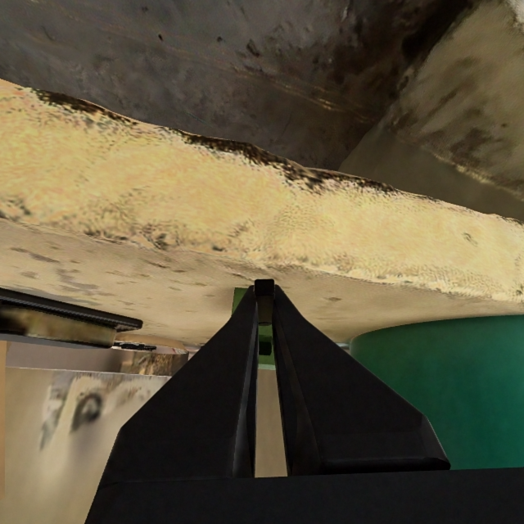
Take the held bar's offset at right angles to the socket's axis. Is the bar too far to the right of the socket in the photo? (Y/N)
Y

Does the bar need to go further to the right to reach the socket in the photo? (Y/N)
N

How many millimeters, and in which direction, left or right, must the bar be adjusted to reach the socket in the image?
2.3 mm, left

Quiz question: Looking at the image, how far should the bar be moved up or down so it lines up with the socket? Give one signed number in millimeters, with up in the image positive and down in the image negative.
-7.7 mm
